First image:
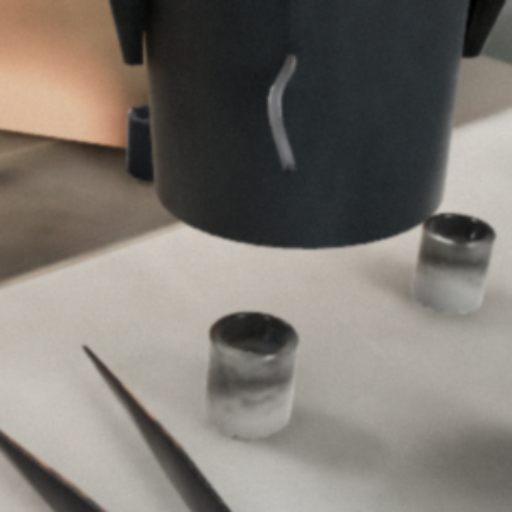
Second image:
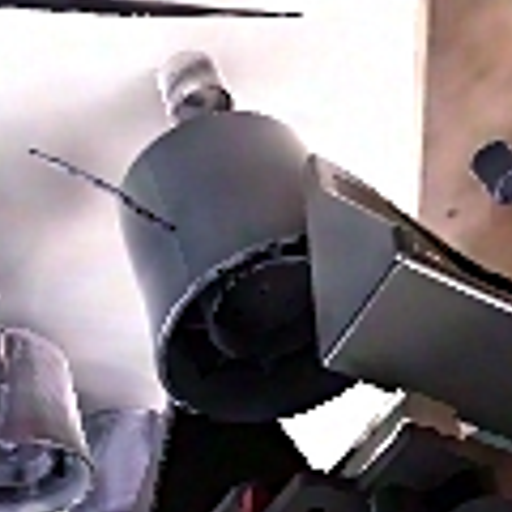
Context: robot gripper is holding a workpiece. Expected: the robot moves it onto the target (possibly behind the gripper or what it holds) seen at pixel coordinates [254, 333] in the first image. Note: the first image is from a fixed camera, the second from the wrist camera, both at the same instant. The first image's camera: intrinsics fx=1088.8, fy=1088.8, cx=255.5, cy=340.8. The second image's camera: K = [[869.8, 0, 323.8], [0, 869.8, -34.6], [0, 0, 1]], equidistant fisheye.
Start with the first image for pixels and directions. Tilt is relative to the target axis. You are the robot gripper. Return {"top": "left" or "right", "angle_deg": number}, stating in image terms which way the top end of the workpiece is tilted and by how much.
{"top": "left", "angle_deg": 4}

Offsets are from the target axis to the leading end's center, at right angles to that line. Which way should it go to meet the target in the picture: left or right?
Left

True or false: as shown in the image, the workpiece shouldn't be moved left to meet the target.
False

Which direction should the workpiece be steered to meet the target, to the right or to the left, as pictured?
It should be steered to the left.
